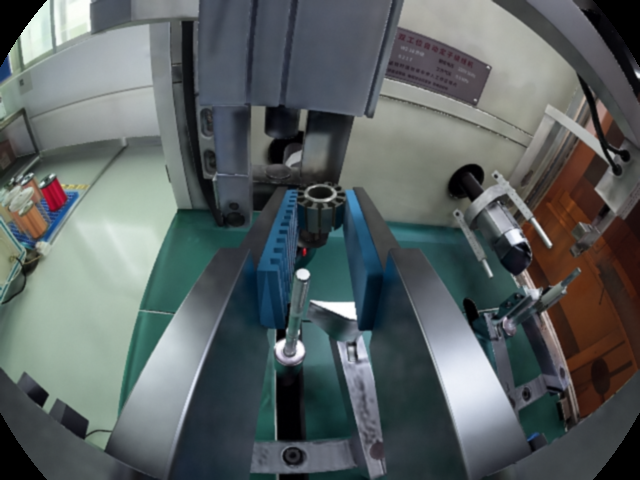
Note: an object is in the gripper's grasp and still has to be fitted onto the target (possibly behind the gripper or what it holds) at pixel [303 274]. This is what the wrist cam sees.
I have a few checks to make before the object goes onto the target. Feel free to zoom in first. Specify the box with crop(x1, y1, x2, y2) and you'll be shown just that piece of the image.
crop(240, 170, 370, 300)
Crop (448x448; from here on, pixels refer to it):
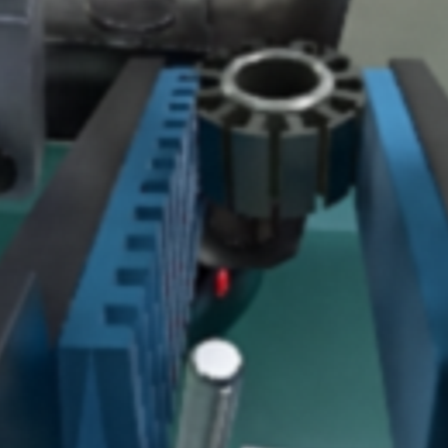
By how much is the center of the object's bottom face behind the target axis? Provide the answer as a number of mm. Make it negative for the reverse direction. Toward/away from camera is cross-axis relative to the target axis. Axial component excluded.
+3
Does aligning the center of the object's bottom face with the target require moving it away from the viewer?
No
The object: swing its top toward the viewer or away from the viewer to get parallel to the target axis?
Toward
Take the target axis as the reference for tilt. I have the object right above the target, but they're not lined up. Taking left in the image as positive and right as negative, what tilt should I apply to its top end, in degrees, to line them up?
-9.0°
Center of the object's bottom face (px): (276, 169)
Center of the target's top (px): (217, 358)
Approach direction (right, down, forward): [-0.15, 0.67, 0.73]
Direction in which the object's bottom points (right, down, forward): [0.00, 0.73, 0.68]
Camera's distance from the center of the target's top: 11.1 cm
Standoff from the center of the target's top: 32 mm
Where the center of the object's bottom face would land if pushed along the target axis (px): (239, 346)
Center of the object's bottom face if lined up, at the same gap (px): (249, 181)
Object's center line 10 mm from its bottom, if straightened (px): (292, 93)
